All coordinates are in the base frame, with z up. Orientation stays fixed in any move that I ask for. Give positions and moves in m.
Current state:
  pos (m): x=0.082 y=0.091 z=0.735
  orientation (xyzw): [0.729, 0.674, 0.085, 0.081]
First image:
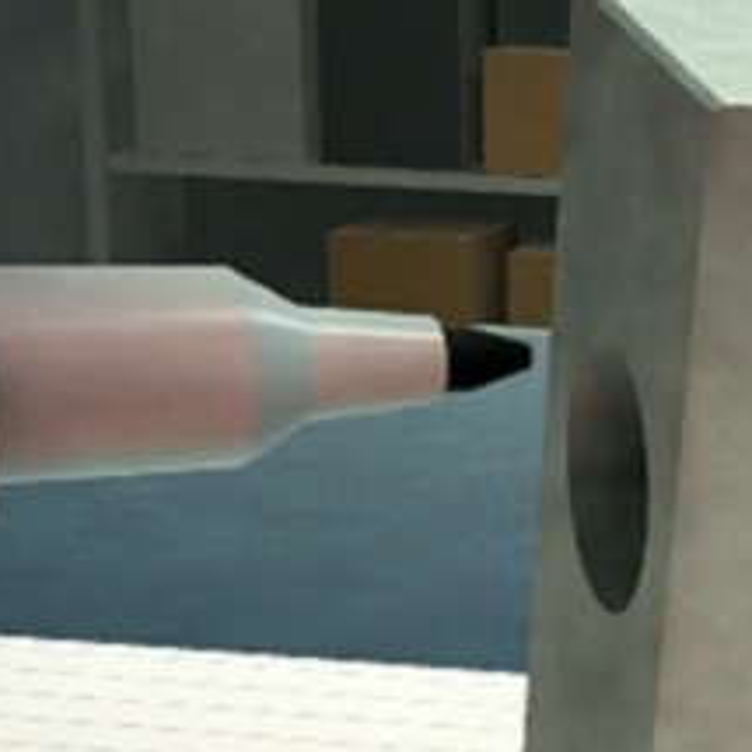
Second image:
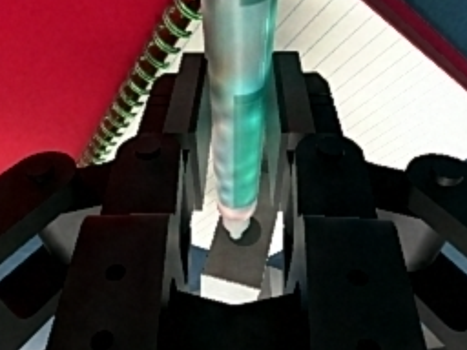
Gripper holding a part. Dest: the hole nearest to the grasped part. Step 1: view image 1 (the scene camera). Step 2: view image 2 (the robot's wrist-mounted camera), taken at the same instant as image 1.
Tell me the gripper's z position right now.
0.735 m
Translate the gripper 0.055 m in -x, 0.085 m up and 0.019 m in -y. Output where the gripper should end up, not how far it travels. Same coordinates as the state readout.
x=0.027 y=0.072 z=0.820
